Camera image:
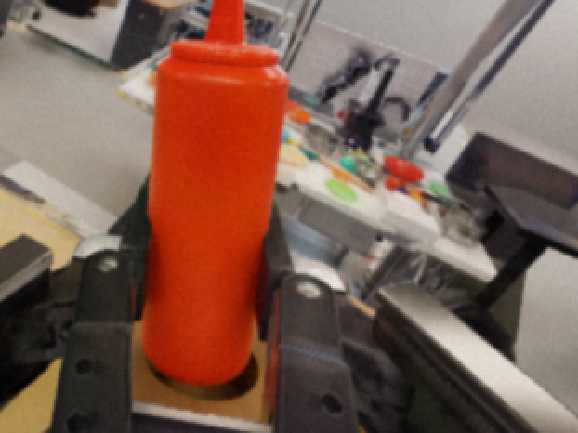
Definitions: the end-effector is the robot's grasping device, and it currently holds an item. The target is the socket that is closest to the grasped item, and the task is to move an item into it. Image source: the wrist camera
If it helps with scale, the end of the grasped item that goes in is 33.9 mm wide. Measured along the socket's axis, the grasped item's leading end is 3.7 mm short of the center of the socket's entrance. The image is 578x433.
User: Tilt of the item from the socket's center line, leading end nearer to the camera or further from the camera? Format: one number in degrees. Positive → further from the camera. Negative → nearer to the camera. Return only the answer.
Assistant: 9
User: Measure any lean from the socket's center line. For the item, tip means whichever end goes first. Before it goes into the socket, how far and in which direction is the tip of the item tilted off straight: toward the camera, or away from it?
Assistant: 9° away from the camera
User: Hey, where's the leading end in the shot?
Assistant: (194, 343)
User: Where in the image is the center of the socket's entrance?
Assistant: (200, 357)
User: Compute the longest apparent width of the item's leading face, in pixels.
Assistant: 110 px
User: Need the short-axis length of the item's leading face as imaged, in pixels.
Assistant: 80 px
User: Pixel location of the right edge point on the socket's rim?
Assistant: (259, 369)
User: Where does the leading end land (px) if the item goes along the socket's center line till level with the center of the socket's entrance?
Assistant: (193, 355)
